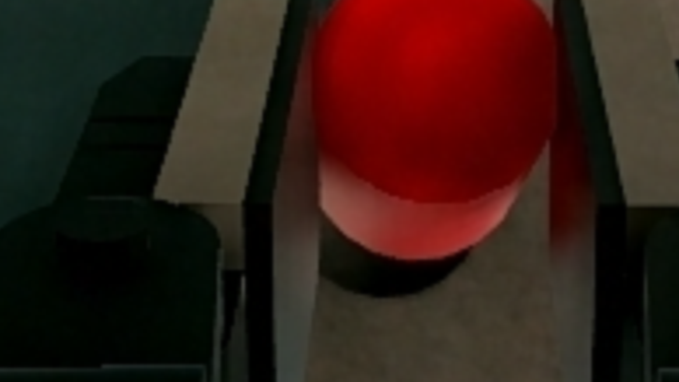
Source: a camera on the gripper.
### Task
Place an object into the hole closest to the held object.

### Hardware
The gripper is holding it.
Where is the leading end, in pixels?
[414, 152]

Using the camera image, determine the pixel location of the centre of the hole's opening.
[385, 196]

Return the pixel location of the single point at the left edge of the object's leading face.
[304, 151]

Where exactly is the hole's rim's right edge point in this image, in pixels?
[486, 196]

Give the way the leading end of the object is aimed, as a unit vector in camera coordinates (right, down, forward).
[-0.05, 0.30, 0.95]

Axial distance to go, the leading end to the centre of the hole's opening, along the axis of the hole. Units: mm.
Can't tell exactly from nearly end-on: probably 16 to 38 mm. A side view would settle it.

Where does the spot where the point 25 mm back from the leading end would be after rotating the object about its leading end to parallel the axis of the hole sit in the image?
[411, 80]

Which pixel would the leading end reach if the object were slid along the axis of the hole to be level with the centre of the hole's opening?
[416, 206]

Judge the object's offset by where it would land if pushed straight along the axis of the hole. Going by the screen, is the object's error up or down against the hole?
The error is down on the screen.

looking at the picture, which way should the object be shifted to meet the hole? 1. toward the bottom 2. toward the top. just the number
2

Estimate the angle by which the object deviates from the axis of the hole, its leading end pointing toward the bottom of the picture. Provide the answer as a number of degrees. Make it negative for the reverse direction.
-1

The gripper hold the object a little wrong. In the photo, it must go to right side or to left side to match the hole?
Left side

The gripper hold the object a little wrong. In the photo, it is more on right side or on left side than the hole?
Right side

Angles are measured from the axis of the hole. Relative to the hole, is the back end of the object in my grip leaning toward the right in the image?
Yes

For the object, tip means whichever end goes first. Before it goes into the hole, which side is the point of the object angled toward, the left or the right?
It's angled toward the left.

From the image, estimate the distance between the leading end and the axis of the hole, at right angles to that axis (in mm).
2.9 mm
